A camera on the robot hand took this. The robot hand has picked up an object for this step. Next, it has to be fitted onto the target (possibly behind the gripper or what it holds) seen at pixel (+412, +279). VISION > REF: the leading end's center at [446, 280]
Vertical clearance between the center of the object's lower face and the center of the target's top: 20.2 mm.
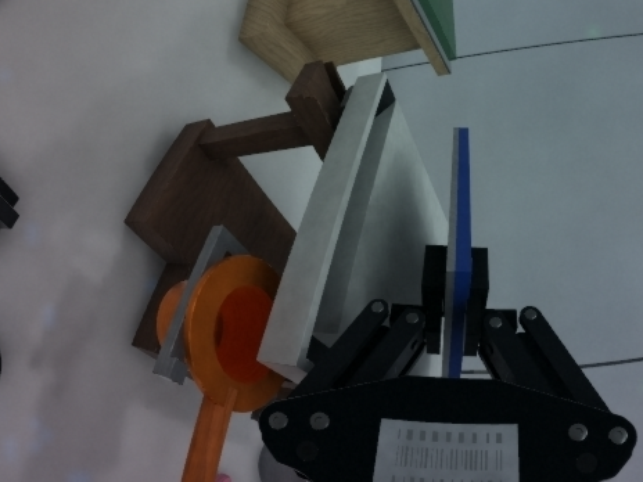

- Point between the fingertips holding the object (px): [456, 255]
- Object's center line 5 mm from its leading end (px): [458, 280]
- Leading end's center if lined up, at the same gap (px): [453, 277]
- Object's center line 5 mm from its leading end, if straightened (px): [458, 279]
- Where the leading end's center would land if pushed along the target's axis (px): [403, 281]
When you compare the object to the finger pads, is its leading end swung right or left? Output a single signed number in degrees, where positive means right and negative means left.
-90
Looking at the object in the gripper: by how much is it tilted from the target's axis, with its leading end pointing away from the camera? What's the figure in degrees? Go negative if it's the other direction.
-14
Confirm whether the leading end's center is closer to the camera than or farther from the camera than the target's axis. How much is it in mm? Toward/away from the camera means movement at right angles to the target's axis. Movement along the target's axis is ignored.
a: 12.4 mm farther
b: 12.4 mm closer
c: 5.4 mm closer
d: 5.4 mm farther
b
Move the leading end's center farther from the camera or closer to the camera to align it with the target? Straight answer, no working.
Farther
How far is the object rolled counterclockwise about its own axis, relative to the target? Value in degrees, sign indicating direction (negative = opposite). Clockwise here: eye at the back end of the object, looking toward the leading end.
-16
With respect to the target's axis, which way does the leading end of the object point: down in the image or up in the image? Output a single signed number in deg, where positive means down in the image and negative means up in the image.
-5
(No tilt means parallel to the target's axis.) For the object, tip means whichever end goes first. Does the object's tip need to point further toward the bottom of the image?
Yes
